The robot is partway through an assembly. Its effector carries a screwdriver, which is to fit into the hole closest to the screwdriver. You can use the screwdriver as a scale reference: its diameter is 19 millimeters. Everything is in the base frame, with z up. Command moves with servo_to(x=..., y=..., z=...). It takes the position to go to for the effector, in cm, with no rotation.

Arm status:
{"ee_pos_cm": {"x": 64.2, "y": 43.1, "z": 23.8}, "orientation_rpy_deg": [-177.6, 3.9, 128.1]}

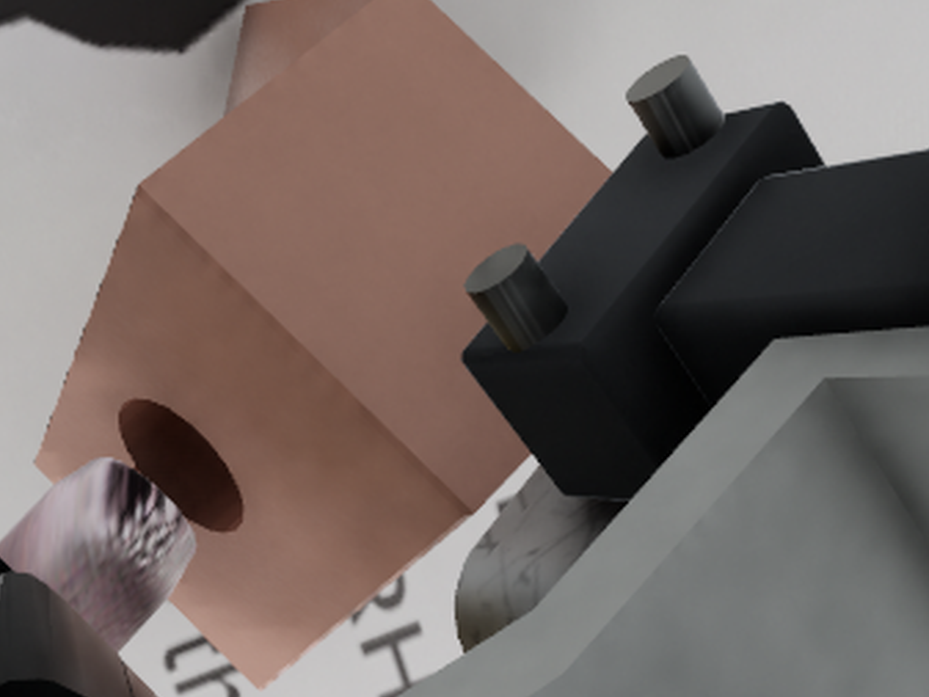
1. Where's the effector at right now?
{"x": 64.2, "y": 43.1, "z": 23.8}
